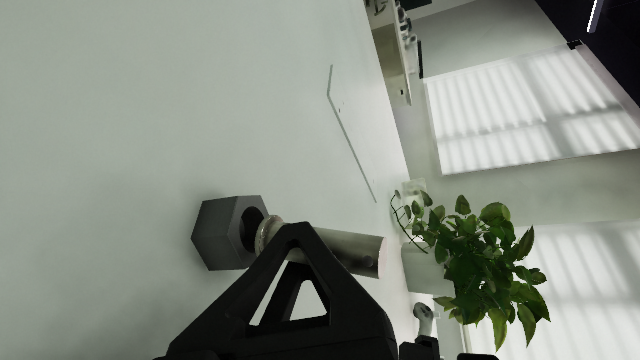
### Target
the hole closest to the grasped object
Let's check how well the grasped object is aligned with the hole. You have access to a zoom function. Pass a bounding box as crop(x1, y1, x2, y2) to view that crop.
crop(180, 100, 430, 350)
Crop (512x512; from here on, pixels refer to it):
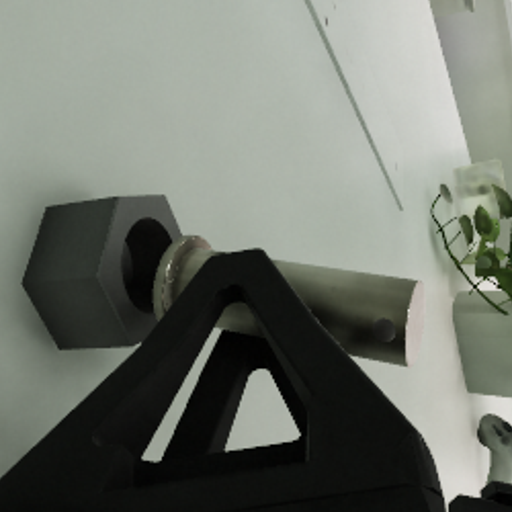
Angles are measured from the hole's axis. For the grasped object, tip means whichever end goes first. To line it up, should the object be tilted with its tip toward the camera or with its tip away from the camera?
Tilt it 2° with its tip toward the camera.
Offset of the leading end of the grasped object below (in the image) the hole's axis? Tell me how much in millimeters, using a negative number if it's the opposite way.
5.4
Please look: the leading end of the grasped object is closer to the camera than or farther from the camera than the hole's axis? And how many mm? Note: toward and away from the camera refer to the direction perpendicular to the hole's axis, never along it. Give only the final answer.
Closer, 1.4 mm
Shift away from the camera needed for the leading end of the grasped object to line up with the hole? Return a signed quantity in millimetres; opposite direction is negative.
1.4
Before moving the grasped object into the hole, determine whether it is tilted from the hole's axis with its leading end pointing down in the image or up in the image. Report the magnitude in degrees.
Up, 12 degrees
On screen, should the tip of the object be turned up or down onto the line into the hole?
down
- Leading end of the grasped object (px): (181, 282)
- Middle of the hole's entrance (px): (151, 265)
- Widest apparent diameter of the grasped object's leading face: 99 px
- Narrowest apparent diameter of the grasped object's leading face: 53 px
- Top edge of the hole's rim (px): (148, 217)
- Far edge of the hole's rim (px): (176, 263)
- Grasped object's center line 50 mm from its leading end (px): (358, 313)
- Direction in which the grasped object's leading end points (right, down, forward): [-0.91, -0.07, 0.41]
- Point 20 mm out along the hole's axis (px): (214, 259)
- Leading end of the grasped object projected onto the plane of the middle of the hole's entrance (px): (149, 285)
